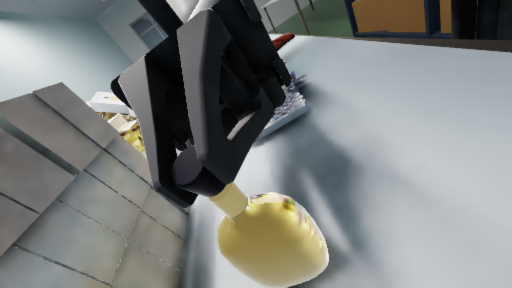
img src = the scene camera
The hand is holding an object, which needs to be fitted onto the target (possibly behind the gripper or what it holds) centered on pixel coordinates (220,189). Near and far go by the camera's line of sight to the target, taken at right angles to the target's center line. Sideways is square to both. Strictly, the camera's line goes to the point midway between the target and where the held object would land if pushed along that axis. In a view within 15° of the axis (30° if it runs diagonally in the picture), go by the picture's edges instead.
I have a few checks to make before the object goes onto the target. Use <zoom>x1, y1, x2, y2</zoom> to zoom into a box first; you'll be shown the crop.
<zoom>160, 130, 260, 230</zoom>
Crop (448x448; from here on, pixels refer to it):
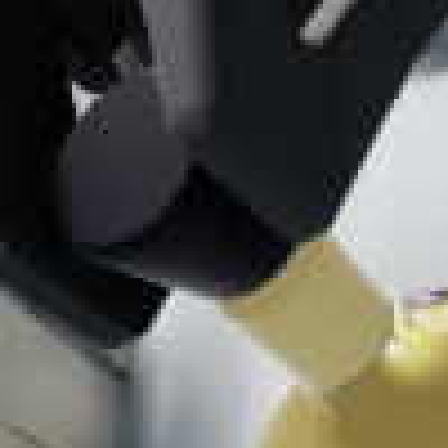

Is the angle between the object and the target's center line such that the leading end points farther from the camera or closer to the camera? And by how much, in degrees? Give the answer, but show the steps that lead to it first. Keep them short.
If it were straight, the object would be seen about 61° from end-on
It's seen about 41° from end-on
Its rear end leans 61 - 41 = 20° closer to the camera, so its leading end points farther from the camera
Answer: farther, 20°

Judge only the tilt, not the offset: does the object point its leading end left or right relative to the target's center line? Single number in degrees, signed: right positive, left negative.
13

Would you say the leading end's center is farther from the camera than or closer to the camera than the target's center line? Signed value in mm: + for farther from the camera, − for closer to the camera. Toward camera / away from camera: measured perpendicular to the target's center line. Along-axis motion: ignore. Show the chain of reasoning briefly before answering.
Leading end at (240,212), target at (270,264)
Gap along the axis ≈ 6.7 mm
Pushed straight on, it lands at (286,259)
Its miss has a component of 7.5 px closer to the camera
Scale that way ≈ 6.21 px/mm
Offset = 7.5 / 6.21 = 1.2 mm
Answer: -1.2
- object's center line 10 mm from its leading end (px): (160,173)
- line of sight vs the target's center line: 57°
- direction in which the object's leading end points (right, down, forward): [0.43, 0.42, 0.80]
